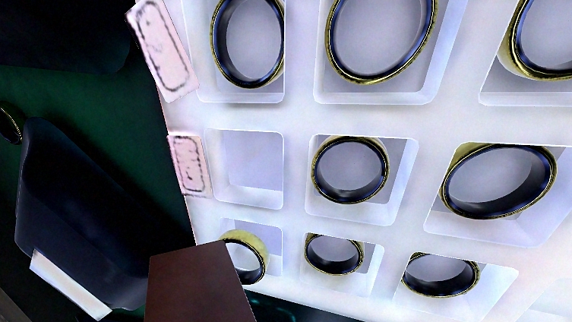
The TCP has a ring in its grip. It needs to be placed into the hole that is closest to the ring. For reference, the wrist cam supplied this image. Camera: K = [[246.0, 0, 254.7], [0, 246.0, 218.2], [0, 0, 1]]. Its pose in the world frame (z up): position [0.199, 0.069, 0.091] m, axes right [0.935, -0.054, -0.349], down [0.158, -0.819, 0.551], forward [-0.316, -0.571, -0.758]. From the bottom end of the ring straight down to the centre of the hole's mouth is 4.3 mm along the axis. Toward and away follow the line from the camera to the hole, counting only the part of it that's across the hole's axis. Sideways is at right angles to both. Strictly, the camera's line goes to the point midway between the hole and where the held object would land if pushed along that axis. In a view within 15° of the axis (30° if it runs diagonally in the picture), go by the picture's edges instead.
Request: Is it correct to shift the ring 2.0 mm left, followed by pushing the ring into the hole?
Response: No. That move goes the wrong way. Tilt the ring's back end 6° away from the camera, pivoting on its leading end. Shift the ring 2.0 mm right. Then slide it straight in.

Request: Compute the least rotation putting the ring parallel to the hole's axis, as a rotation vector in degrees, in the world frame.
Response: [5, -3, 0]

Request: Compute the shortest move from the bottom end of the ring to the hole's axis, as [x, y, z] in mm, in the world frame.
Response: [1.8, -0.7, 0.0]

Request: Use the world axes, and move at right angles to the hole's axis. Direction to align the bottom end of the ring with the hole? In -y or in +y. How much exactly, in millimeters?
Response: -y, 0.7 mm

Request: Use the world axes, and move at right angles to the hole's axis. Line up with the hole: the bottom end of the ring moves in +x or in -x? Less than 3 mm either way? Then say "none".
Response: none

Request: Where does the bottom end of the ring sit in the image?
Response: [242, 252]

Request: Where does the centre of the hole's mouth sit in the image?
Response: [250, 248]

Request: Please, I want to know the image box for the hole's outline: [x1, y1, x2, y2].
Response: [218, 216, 281, 277]

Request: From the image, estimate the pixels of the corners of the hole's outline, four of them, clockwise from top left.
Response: [218, 216], [281, 228], [281, 277], [226, 263]

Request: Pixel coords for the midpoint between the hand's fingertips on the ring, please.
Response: [193, 269]

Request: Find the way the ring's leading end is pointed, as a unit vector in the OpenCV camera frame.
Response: [0.30, -0.49, 0.82]

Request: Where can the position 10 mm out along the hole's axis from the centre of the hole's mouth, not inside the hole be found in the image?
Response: [241, 264]

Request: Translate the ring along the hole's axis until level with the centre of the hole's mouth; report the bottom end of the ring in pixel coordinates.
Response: [246, 245]

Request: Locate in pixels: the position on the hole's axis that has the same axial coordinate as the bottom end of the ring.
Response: [247, 254]
